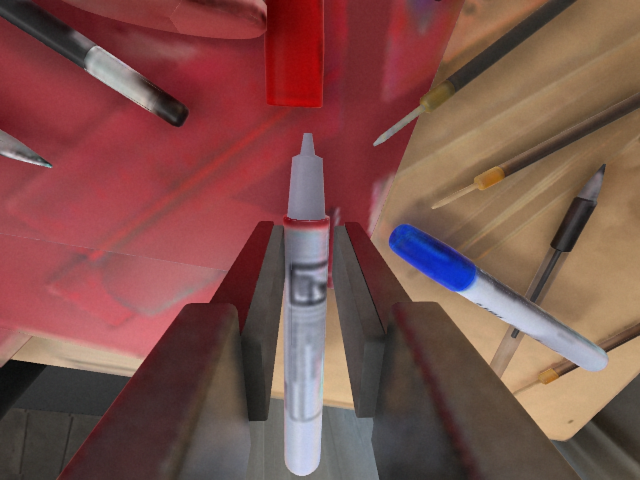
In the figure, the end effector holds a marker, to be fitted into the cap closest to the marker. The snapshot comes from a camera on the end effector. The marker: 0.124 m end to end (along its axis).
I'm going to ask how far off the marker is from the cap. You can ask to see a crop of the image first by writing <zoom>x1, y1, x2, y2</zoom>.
<zoom>210, 70, 390, 250</zoom>
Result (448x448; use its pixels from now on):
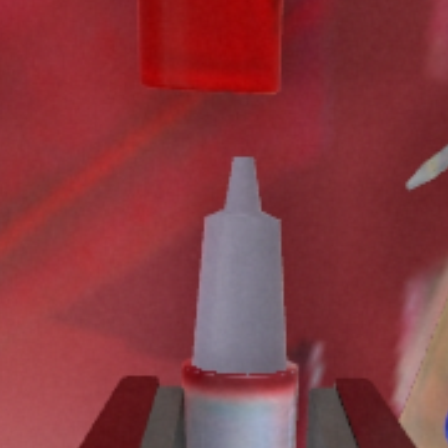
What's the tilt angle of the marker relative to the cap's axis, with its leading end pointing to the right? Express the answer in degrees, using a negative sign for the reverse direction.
0
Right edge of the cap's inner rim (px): (269, 94)
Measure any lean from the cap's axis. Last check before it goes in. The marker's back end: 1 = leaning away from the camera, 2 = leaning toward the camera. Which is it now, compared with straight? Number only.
2
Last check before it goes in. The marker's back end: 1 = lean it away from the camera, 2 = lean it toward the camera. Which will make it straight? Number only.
1
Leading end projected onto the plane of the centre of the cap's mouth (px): (245, 93)
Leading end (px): (243, 157)
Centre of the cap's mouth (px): (210, 91)
